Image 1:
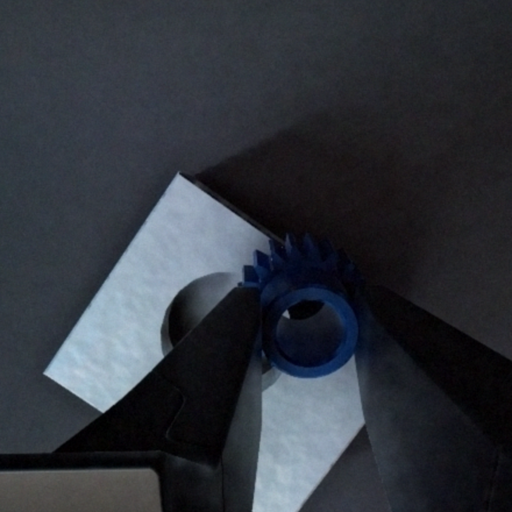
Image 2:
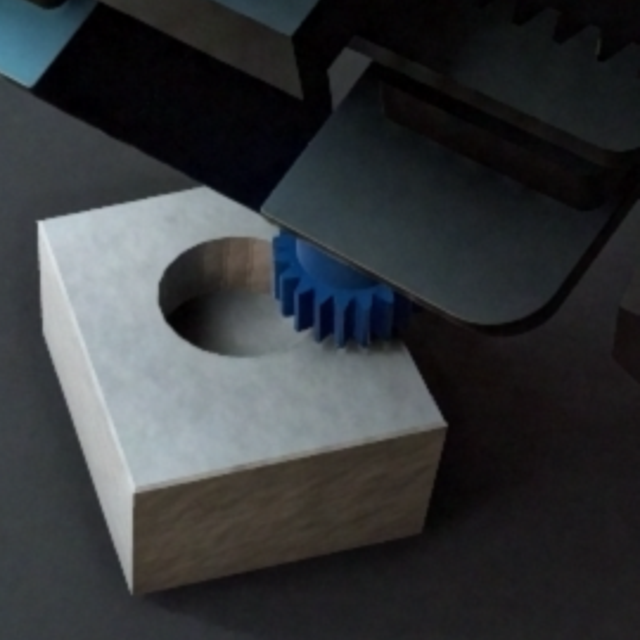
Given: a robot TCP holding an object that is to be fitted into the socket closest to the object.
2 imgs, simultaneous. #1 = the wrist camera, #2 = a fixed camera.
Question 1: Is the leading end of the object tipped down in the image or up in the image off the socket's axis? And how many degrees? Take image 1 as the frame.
up, 10°
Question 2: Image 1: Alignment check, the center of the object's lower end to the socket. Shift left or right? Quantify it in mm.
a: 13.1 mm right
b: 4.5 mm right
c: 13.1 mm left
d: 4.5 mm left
c
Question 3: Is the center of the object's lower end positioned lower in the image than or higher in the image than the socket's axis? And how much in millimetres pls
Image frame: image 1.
higher, 9.1 mm
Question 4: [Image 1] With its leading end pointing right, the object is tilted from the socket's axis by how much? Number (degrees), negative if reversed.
-1
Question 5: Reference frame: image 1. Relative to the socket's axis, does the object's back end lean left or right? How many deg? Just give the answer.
right, 1°
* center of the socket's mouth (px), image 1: (226, 338)
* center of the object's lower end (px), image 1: (298, 292)
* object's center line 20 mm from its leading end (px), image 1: (309, 332)
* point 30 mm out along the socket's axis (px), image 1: (219, 379)
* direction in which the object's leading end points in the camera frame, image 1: [-0.01, -0.33, 0.94]
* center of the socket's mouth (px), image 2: (240, 295)
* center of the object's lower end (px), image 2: (350, 285)
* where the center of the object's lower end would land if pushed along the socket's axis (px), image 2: (347, 301)
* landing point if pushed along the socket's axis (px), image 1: (297, 290)
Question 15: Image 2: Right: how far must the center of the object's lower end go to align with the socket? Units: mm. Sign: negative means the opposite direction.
-15.9
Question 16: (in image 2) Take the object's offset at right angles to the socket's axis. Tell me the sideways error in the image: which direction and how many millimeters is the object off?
Right, 15.9 mm
